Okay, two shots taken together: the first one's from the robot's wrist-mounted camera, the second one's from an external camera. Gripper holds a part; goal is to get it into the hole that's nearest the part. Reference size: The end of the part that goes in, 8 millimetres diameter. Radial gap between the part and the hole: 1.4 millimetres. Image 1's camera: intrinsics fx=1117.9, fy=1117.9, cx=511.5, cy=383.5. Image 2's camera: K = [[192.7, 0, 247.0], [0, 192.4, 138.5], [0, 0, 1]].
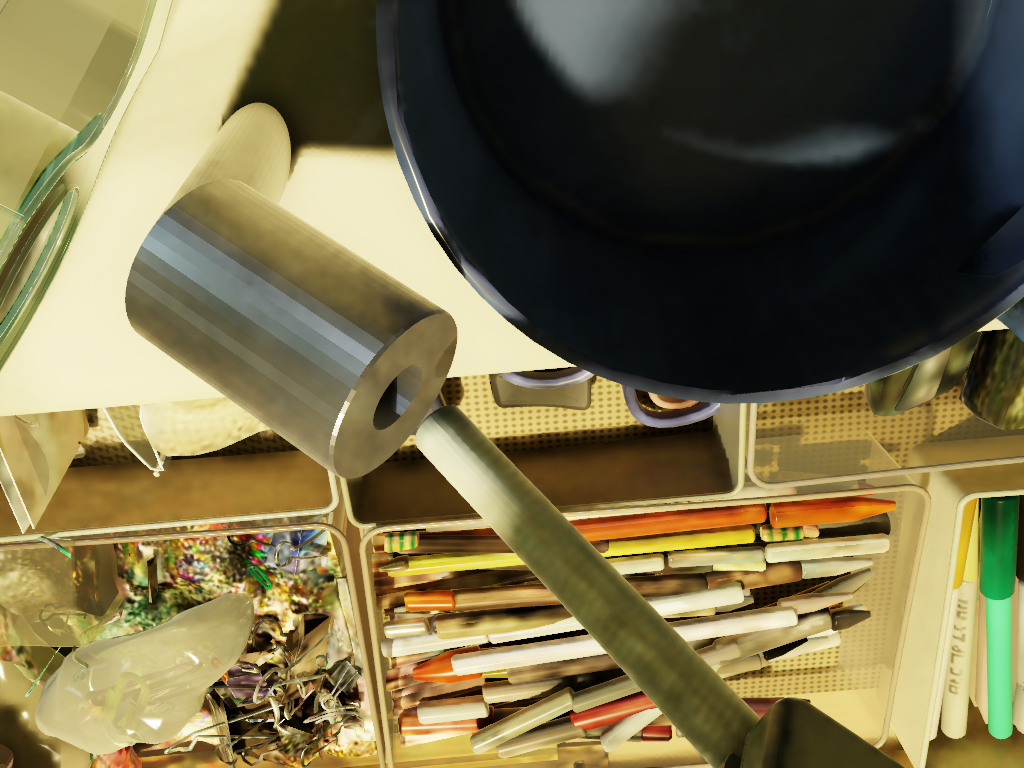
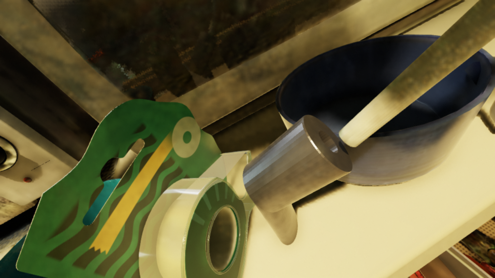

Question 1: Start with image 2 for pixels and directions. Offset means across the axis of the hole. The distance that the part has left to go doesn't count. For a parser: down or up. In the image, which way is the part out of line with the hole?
down

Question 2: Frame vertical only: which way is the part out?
Toward the bottom

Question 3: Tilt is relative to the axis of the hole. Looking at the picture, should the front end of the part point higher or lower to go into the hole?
higher

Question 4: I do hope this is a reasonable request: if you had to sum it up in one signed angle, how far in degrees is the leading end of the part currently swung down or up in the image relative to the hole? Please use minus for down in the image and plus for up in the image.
-7°

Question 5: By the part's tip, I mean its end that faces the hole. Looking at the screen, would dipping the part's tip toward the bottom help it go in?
No

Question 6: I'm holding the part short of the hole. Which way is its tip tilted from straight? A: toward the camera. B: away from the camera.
B

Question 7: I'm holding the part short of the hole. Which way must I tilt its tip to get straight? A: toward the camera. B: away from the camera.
A

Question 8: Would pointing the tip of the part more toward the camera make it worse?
No
